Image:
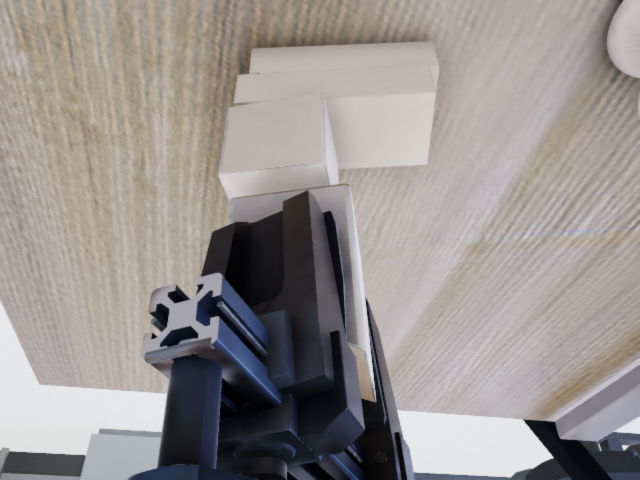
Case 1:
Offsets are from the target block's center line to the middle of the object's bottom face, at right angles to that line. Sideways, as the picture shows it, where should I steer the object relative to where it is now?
Further left
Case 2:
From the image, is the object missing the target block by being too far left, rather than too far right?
No
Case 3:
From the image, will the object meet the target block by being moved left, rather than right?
Yes
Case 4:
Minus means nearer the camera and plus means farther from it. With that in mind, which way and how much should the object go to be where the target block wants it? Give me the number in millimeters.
+4 mm
